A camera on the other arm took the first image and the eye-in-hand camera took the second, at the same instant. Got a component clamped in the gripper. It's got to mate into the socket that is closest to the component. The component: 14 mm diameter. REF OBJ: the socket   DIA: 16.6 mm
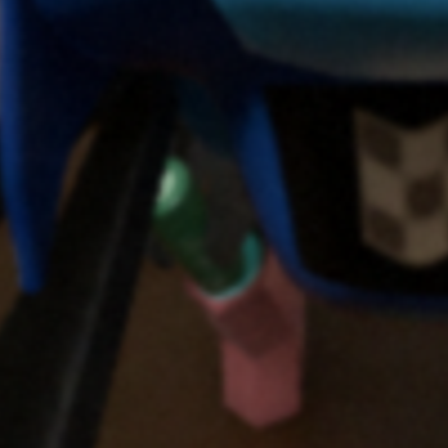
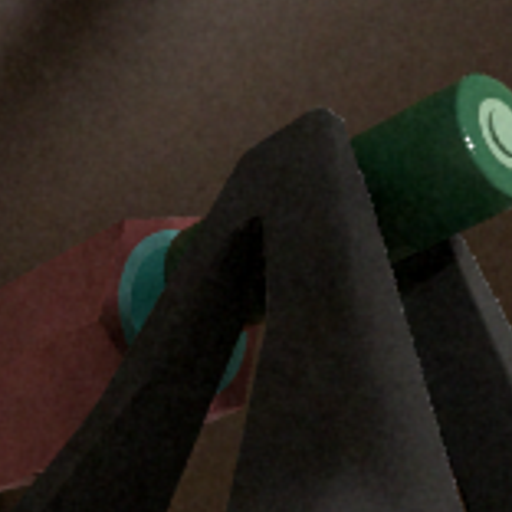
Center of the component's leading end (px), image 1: (221, 268)
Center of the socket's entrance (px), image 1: (228, 258)
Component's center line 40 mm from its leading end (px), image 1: (171, 203)
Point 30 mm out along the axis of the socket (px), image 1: (194, 209)
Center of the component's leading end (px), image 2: (204, 283)
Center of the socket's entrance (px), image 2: (185, 311)
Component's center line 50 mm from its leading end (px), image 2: (509, 130)
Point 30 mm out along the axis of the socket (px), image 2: (353, 231)
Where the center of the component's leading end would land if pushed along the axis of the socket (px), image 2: (193, 288)
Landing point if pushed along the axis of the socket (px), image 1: (223, 271)

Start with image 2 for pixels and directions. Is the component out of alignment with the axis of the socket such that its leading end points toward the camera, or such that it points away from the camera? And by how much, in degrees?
Toward, 1°

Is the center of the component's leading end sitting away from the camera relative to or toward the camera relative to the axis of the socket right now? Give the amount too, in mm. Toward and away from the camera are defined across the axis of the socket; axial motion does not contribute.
Away, 2.8 mm

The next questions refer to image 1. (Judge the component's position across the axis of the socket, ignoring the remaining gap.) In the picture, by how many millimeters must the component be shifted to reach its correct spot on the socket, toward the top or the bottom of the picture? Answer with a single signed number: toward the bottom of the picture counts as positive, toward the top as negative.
-3.3 mm

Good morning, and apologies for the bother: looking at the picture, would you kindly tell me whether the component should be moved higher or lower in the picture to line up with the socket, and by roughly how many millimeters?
Higher, by 3.3 mm
